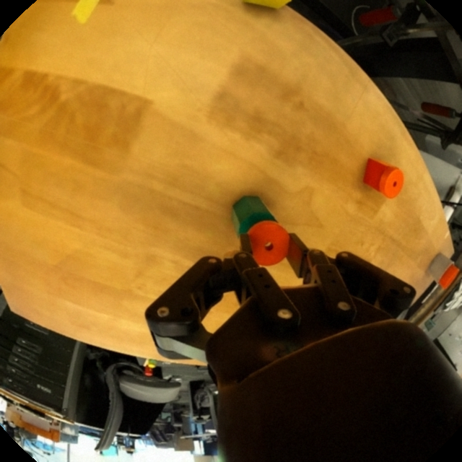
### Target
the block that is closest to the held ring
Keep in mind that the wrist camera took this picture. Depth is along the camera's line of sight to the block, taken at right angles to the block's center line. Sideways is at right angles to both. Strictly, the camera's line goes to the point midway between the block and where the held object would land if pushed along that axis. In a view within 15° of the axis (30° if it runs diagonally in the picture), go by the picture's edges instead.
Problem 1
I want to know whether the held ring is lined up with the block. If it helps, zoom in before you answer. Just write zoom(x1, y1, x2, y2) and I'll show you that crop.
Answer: zoom(240, 190, 340, 290)
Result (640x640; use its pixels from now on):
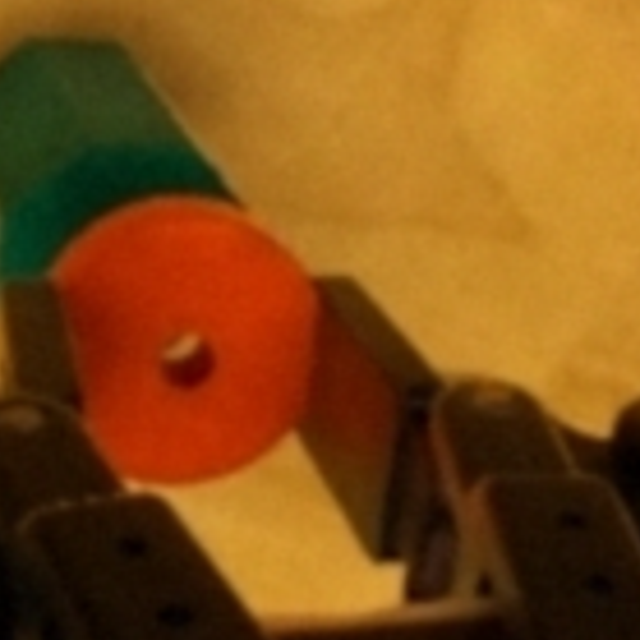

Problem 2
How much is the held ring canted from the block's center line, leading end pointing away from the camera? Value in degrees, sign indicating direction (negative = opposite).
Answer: 16

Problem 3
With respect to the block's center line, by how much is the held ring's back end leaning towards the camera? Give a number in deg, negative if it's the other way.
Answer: 16
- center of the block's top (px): (121, 263)
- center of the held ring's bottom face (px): (172, 329)
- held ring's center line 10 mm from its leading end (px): (187, 359)
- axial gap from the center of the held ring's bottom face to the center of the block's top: 17.6 mm
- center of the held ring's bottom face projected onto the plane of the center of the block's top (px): (133, 258)
